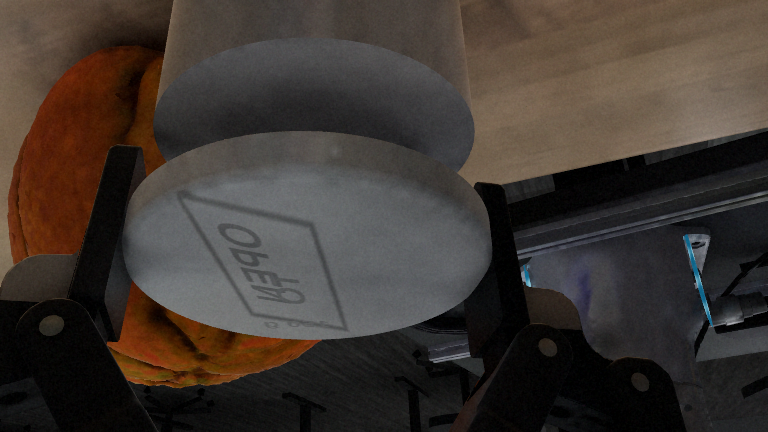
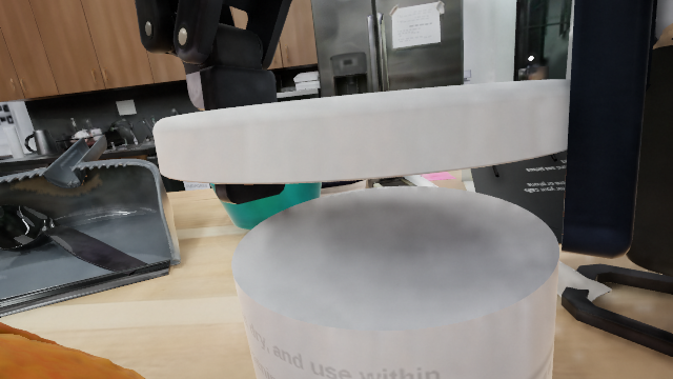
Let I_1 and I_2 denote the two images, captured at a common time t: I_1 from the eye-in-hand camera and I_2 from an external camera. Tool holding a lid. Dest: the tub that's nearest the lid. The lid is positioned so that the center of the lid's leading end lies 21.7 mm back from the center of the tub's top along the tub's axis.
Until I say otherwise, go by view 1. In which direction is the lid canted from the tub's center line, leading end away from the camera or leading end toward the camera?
Away
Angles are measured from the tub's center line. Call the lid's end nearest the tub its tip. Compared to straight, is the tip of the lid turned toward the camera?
No
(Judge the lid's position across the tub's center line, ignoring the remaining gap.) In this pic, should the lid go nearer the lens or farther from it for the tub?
Nearer
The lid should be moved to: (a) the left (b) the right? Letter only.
b
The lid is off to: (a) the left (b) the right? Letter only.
a
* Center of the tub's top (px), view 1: (317, 148)
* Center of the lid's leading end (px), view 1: (312, 241)
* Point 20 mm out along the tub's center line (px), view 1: (316, 223)
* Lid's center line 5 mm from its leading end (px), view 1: (312, 261)
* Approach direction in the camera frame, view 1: [-0.04, -0.88, 0.47]
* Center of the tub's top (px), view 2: (382, 228)
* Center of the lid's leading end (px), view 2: (360, 146)
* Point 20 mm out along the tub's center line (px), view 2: (375, 148)
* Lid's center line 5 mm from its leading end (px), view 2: (359, 122)
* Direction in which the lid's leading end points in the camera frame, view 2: [0.09, 0.97, 0.22]
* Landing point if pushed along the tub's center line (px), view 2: (369, 236)
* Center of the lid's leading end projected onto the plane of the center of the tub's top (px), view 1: (314, 160)
